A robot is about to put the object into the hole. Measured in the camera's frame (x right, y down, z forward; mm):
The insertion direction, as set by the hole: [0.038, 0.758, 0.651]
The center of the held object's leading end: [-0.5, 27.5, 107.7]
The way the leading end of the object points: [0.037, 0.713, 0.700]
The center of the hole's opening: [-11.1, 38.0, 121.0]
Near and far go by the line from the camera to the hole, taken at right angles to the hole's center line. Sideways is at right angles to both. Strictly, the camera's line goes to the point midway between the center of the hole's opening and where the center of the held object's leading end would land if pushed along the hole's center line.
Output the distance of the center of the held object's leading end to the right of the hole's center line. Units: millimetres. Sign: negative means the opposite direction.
+10.6
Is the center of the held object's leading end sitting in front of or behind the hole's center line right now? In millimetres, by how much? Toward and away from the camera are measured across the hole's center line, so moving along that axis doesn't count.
4.9 mm in front
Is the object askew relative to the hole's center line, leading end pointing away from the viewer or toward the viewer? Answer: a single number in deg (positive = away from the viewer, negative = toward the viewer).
+4
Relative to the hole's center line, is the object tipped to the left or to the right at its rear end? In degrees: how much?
0 deg
